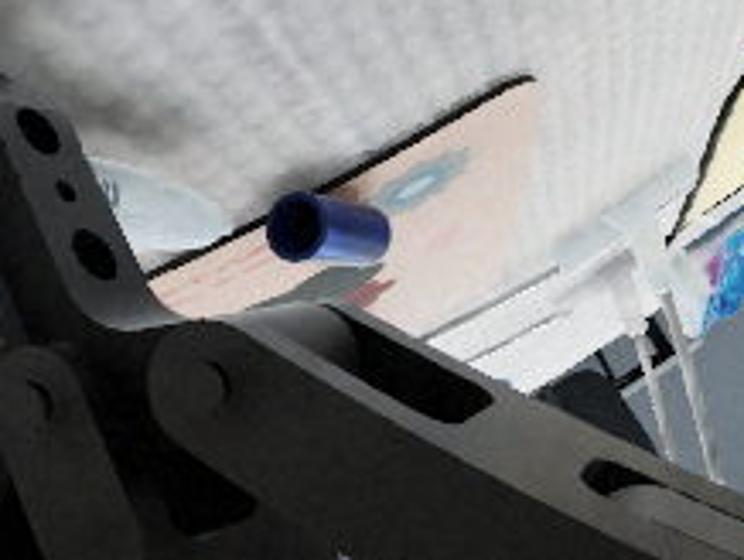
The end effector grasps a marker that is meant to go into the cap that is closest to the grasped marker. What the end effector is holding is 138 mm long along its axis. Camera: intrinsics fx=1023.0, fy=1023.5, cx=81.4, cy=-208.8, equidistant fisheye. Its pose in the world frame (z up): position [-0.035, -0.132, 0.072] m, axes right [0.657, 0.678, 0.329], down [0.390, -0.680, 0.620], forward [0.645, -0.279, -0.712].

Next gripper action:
Move the marker 2.0 mm up in the image and 5.6 mm farther from the camera. Then slide it straight in.

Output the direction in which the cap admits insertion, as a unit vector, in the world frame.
[1.00, 0.00, 0.03]

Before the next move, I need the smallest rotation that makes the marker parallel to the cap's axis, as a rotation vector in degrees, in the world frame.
[0, 0, 0]

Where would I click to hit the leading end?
(227, 226)

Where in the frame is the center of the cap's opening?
(295, 226)

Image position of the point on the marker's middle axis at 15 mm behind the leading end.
(176, 218)

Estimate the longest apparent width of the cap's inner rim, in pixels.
56

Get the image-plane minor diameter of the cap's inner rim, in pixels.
49

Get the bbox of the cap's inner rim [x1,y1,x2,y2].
[271, 198, 320, 254]

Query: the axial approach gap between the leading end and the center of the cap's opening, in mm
32.2

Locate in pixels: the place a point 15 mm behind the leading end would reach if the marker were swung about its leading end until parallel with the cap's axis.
(175, 218)

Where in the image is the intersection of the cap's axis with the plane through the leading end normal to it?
(203, 211)

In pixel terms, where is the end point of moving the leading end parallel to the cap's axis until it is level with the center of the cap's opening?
(317, 239)
